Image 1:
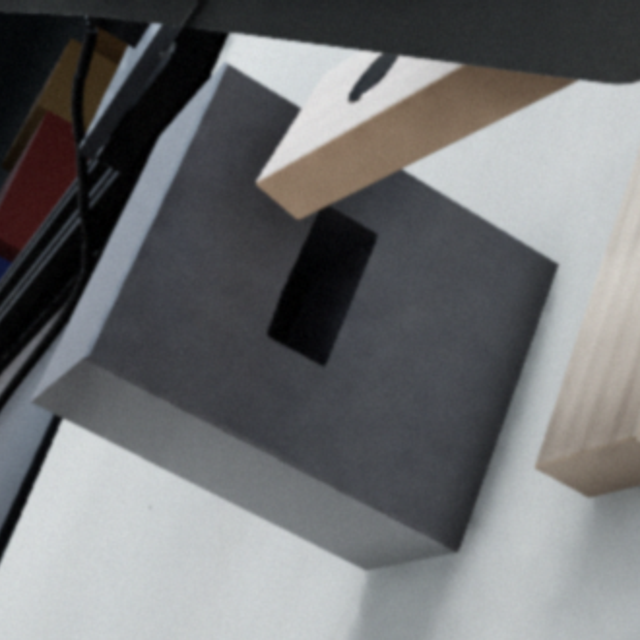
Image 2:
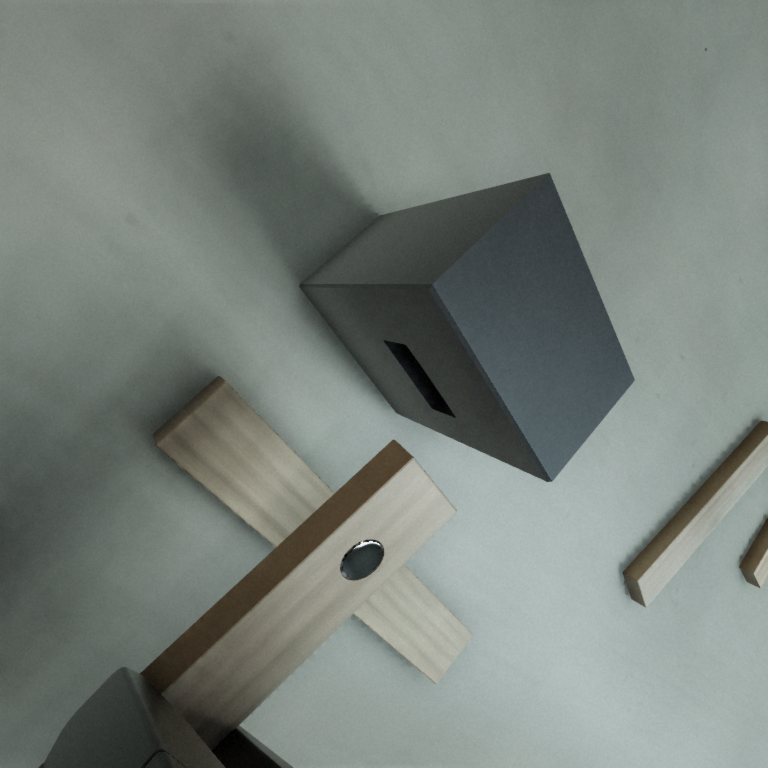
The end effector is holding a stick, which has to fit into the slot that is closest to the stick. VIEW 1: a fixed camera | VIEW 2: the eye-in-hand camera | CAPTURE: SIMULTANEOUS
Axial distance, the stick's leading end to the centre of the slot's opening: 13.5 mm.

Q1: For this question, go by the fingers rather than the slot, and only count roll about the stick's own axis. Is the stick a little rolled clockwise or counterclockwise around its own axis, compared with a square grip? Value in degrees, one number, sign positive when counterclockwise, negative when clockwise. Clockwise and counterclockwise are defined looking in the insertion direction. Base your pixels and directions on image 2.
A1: -7
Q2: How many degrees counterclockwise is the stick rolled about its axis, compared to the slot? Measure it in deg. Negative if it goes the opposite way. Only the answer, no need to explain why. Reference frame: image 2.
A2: -8
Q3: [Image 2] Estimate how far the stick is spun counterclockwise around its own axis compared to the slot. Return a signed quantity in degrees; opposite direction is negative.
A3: -8
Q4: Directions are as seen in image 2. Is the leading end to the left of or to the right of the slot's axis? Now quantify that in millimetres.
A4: right, 12.8 mm
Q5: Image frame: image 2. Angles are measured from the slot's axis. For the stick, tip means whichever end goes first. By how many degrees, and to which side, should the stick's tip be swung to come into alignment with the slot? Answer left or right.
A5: 4 degrees, left
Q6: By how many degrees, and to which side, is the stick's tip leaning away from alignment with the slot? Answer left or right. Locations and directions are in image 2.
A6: 4 degrees, right
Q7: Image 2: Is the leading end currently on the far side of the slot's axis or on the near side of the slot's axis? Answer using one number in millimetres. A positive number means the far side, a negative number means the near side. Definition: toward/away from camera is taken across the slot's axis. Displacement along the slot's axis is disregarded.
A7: -4.8
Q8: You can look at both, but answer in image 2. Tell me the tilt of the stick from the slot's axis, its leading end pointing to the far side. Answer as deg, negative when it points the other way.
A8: -7
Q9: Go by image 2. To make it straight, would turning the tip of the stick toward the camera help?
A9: No
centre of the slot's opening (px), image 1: (322, 283)
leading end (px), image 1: (310, 146)
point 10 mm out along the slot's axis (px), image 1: (358, 260)
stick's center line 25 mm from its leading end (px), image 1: (440, 72)
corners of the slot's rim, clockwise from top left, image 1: (321, 200), (378, 234), (325, 367), (263, 334)
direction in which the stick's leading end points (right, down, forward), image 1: [-0.53, 0.15, 0.83]
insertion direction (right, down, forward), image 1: [-0.42, 0.20, 0.88]
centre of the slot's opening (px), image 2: (420, 379)
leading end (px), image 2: (427, 475)
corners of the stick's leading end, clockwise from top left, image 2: (393, 437), (414, 456), (458, 512), (437, 492)
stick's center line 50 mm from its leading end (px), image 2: (199, 692)
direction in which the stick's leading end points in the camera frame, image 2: [0.74, -0.66, 0.13]
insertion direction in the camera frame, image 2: [0.69, -0.68, 0.25]
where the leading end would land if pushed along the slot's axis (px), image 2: (476, 421)
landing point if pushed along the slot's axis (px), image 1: (266, 185)
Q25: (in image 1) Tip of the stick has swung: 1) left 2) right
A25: 1
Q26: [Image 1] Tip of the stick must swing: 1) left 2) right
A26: 2
